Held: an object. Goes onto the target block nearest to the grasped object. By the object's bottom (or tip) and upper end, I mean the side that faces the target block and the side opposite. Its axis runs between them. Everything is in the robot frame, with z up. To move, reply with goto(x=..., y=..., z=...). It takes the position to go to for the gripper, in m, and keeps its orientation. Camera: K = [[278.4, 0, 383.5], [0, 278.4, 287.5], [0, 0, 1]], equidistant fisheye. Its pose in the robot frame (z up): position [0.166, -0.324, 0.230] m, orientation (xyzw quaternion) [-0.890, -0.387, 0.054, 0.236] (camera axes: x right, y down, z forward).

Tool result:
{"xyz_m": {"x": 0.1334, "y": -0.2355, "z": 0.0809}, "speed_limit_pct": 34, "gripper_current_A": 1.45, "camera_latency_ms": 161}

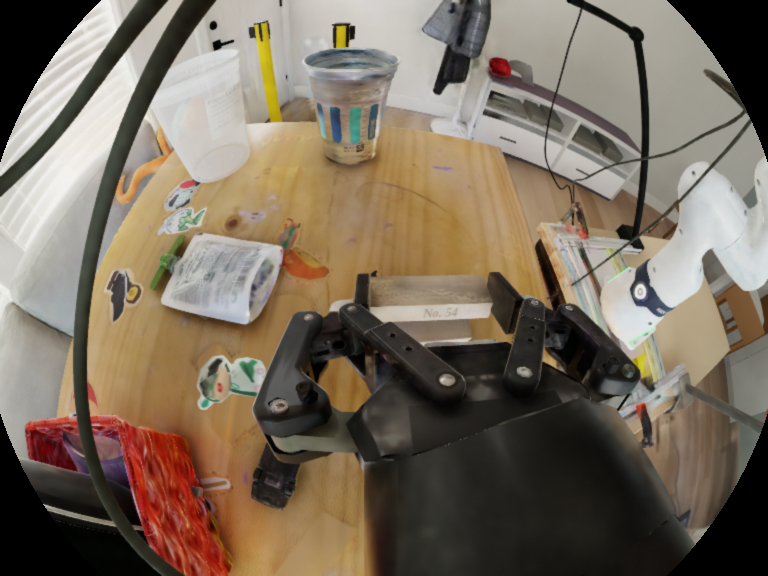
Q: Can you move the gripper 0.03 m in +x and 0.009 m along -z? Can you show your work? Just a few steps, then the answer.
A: Now at {"x": 0.1334, "y": -0.2355, "z": 0.0809}
Move by {"x": 0.0300, "y": 0.0000, "z": -0.0090}
x: 0.1334 + 0.0300 = 0.1634
y: -0.2355 + 0.0000 = -0.2355
z: 0.0809 - 0.0090 = 0.0719
So: goto(x=0.1634, y=-0.2355, z=0.0719)
